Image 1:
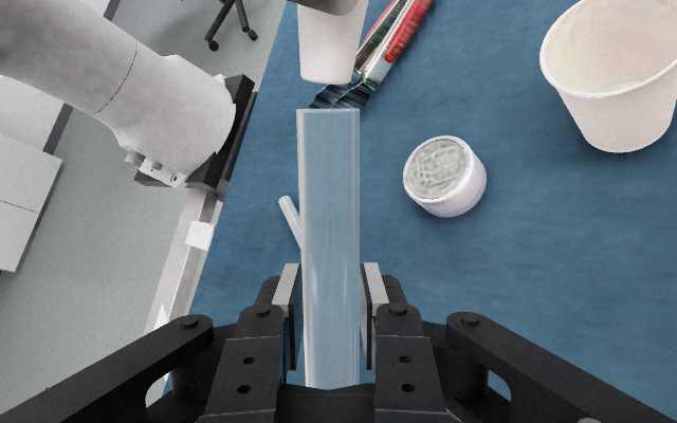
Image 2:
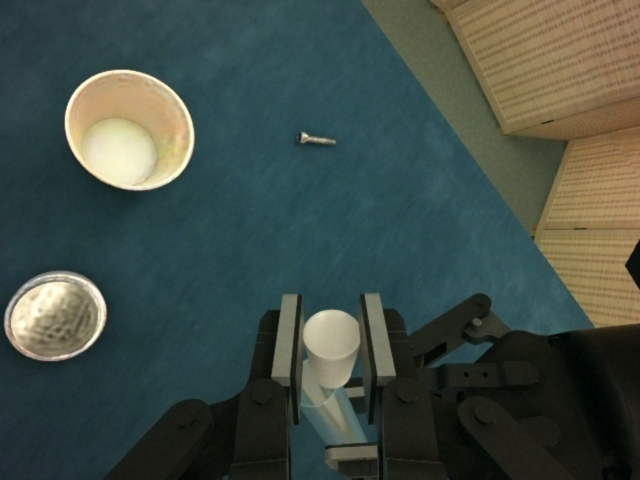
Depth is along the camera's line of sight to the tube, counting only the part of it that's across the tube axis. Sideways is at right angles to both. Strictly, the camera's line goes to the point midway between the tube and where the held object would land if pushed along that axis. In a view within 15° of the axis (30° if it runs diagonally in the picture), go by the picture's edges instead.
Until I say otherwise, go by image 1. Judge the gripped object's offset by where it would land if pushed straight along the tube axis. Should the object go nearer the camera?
No

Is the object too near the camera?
Yes

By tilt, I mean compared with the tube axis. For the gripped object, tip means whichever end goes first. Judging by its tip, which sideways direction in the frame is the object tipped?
Left

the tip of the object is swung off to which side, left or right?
left

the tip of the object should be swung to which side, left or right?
right

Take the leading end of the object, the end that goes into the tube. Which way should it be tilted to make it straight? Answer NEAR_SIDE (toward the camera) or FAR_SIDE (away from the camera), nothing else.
NEAR_SIDE

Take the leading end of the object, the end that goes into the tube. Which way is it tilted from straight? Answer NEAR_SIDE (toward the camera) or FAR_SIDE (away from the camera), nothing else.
FAR_SIDE

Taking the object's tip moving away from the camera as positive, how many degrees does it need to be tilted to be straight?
-11°
